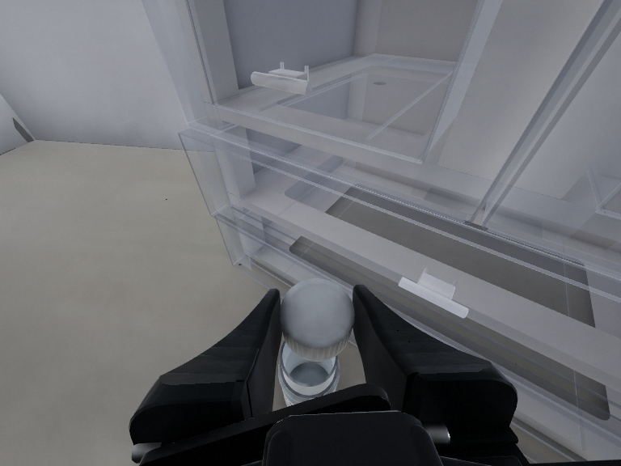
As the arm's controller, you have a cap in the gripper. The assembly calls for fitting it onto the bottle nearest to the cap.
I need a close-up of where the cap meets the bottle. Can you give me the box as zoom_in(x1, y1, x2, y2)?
zoom_in(220, 230, 390, 400)
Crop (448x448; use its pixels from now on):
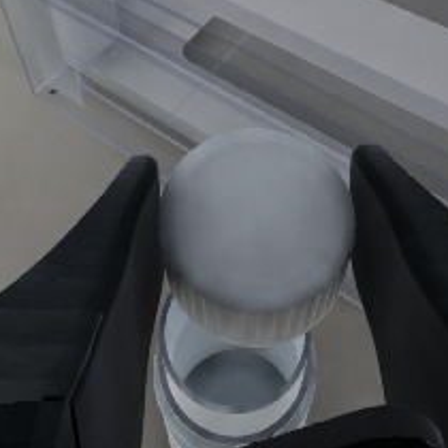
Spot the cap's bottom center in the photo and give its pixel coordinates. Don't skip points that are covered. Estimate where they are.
(254, 252)
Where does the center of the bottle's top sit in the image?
(235, 326)
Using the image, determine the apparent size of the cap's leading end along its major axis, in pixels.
180 px
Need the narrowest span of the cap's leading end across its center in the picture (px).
174 px
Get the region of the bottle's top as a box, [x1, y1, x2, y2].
[158, 252, 311, 414]
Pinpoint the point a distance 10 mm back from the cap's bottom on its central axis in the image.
(255, 229)
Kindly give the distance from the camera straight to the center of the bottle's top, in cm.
14.5 cm
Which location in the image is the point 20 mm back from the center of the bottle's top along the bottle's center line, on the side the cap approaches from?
(235, 285)
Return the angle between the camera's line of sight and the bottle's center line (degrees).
20°
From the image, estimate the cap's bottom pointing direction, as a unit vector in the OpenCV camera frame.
[0.00, 0.71, 0.70]
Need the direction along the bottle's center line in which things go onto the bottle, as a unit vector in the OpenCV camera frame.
[-0.01, 0.72, 0.69]
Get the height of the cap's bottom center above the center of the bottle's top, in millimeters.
13 mm
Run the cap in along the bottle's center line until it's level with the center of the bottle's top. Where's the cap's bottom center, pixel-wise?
(253, 279)
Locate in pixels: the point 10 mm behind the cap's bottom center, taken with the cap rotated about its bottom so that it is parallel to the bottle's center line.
(255, 228)
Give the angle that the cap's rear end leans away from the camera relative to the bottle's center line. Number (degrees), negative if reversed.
-1
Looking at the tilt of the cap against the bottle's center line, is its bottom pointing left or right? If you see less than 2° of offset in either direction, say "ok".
ok
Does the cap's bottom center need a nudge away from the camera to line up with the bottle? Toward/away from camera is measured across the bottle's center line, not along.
no
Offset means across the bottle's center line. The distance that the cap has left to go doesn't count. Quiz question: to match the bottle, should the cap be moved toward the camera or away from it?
Toward it
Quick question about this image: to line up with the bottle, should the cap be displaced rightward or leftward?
It should be displaced leftward.
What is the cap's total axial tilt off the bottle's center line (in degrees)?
1°
